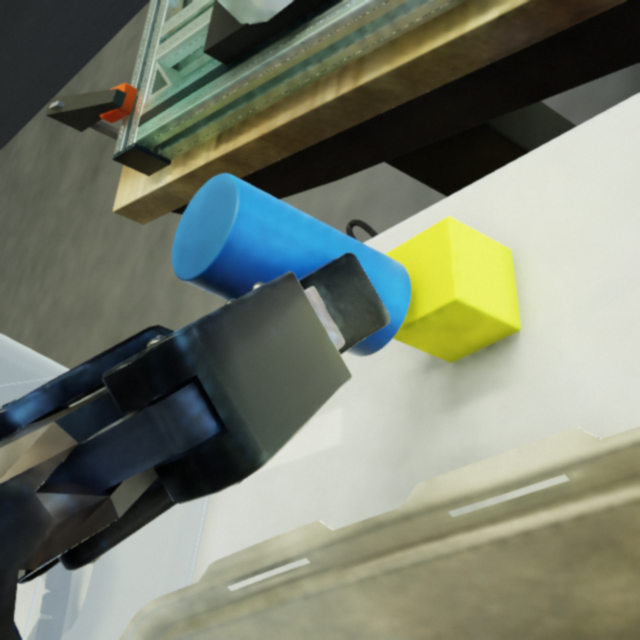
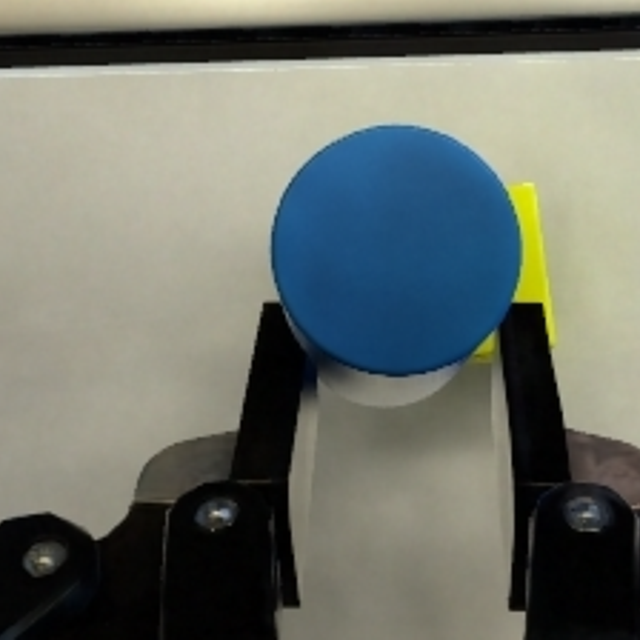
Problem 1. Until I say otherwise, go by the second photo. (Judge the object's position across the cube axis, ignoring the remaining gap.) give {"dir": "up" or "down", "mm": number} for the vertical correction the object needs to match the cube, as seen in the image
{"dir": "up", "mm": 7}
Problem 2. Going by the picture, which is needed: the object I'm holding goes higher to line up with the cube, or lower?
higher
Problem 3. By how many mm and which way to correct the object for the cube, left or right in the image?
14 mm right
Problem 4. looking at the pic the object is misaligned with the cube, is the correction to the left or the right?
to the right
